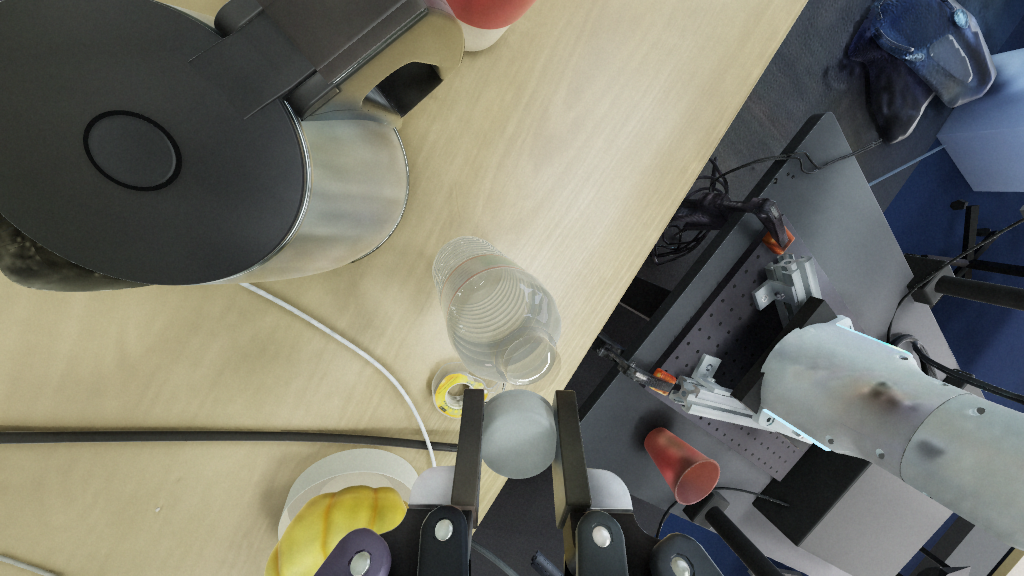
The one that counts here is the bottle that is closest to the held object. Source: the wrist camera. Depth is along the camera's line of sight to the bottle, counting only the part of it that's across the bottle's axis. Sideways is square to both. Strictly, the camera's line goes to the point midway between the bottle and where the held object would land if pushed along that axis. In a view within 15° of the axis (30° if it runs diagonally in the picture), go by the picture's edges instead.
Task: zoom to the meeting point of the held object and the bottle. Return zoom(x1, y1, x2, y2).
zoom(420, 300, 610, 490)
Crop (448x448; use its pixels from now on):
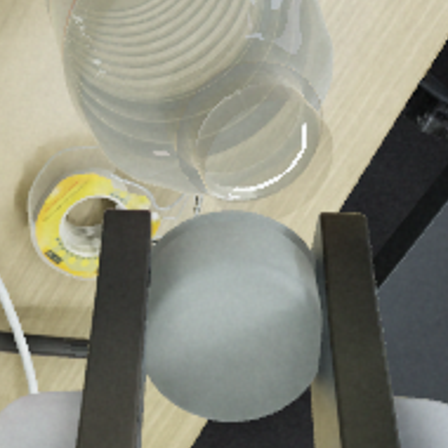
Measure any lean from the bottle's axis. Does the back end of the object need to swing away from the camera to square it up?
Yes
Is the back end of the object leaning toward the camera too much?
Yes
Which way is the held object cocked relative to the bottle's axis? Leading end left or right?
Right
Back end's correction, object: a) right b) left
a
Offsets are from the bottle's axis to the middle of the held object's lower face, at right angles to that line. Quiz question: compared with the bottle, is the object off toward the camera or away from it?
Away from it
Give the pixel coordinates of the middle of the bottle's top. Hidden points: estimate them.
[258, 143]
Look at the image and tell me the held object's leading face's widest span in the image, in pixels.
187 px
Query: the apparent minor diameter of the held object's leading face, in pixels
161 px
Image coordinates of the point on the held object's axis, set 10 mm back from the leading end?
[232, 336]
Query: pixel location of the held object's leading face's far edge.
[267, 363]
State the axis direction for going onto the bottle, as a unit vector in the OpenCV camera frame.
[-0.28, -0.29, 0.92]
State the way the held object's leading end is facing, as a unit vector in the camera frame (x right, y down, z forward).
[-0.01, -0.25, 0.97]
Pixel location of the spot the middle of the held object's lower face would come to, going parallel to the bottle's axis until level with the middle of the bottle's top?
[184, 191]
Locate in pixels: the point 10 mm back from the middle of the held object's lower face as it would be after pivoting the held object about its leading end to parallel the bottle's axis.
[250, 337]
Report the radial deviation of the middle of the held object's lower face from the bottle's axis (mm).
16.8 mm
